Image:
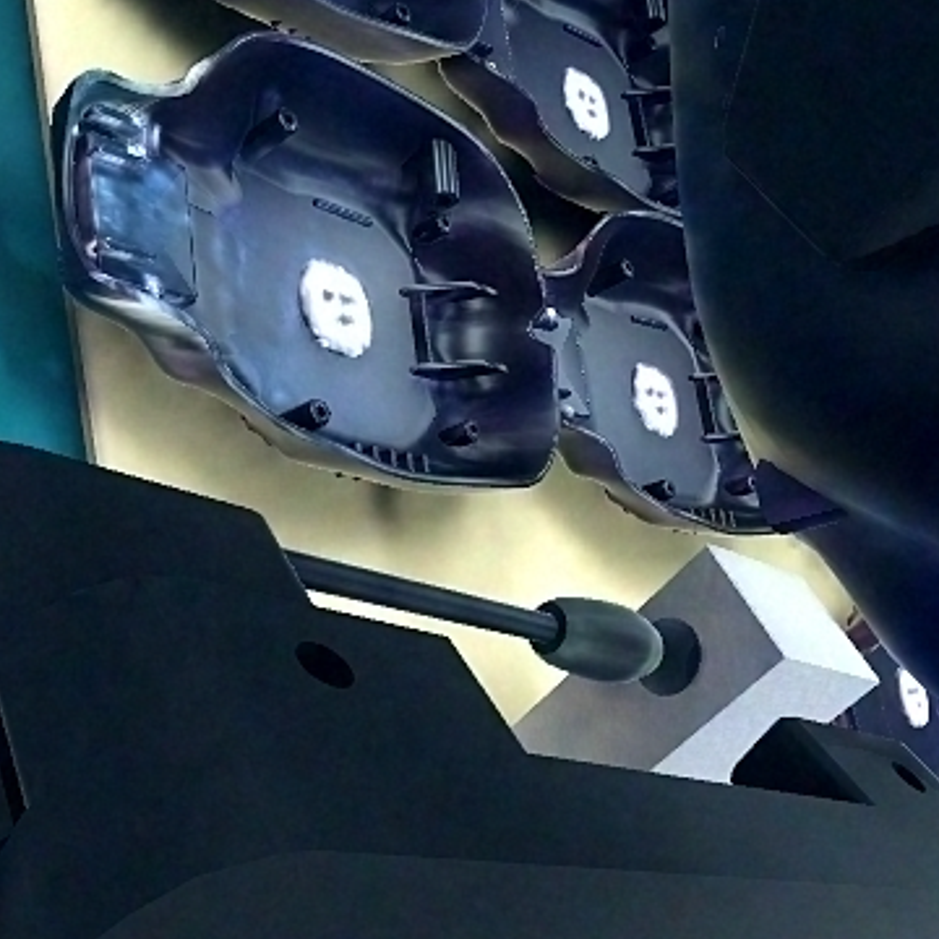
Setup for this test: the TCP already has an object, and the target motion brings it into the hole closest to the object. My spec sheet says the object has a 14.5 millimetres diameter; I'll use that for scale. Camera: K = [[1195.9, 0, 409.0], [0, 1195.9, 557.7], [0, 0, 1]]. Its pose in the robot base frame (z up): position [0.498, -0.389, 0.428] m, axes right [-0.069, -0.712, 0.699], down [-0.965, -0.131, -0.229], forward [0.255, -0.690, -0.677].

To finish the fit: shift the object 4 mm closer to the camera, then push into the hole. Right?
Not yet. That move goes the wrong way. Shift the object 4 mm farther from the camera. Then push it straight in.
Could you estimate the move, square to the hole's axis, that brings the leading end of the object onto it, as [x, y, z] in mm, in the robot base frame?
[1.4, -0.1, -3.8]
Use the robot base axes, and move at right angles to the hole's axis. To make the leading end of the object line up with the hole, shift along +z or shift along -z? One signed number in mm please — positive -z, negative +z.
+4
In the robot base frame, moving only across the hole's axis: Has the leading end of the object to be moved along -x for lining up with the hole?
no
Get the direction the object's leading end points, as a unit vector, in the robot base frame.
[-0.05, -1.00, 0.01]
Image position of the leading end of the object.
(642, 650)
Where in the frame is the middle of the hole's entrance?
(666, 656)
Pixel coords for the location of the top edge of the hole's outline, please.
(675, 617)
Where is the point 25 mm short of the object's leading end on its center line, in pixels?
(556, 632)
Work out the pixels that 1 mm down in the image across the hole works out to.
5.1
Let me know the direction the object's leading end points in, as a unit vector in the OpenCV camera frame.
[0.72, 0.18, 0.67]
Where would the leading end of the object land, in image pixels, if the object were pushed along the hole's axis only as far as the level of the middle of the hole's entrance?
(683, 660)
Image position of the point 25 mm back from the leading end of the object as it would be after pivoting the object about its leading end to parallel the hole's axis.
(557, 630)
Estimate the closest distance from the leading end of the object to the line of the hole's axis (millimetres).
4
